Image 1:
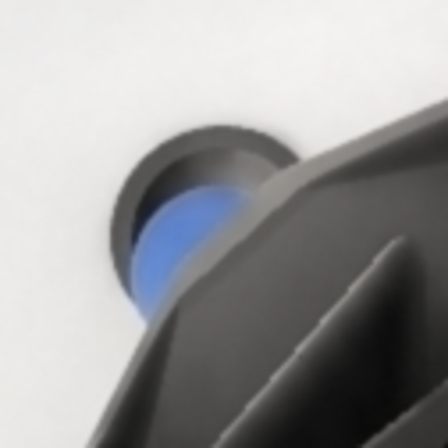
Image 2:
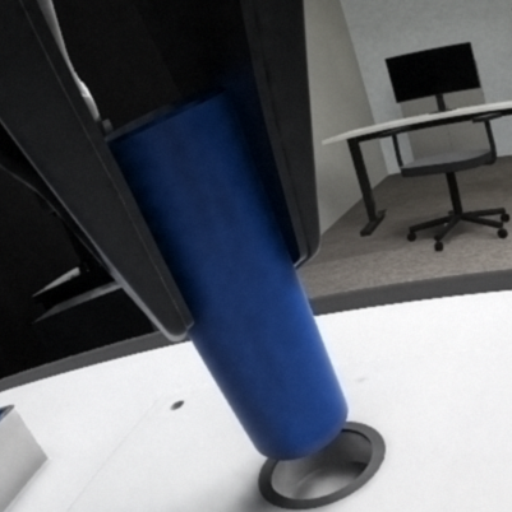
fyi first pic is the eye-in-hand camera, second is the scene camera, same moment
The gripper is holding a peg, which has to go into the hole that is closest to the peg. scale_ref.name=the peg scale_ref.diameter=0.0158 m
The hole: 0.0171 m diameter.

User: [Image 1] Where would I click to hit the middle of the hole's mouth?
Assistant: (221, 236)

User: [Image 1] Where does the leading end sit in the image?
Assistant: (213, 271)

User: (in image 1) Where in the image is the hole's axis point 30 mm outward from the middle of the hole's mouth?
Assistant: (261, 320)

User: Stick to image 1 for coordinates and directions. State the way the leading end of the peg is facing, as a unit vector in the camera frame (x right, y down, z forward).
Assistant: [-0.32, -0.18, 0.93]

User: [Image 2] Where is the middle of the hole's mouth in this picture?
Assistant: (320, 461)

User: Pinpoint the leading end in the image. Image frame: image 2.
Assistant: (299, 422)

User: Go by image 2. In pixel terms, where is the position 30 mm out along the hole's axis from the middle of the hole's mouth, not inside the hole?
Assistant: (250, 287)

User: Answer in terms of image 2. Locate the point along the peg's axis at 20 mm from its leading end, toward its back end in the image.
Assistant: (249, 319)

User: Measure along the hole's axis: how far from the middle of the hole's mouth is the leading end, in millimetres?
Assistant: 7 mm

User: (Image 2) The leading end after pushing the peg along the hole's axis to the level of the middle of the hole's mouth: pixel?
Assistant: (313, 456)

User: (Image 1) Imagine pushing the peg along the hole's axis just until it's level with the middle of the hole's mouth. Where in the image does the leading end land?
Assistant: (206, 255)

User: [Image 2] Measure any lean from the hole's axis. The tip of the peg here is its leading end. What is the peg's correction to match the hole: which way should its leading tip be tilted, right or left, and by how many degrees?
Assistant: Left, 3.0 degrees

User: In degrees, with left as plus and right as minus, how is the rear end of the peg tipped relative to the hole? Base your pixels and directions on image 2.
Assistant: +3.0°

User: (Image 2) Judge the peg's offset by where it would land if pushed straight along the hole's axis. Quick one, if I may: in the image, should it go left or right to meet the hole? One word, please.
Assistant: right

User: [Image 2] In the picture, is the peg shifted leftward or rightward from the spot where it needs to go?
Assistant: It's shifted leftward.

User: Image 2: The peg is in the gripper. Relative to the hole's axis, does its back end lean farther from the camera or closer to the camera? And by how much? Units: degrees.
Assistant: 11.3 deg closer

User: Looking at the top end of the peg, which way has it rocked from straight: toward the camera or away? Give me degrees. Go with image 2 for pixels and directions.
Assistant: Toward the camera, 11.3°

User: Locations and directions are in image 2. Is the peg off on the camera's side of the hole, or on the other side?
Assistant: the other side

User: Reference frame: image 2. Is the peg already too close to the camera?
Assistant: No
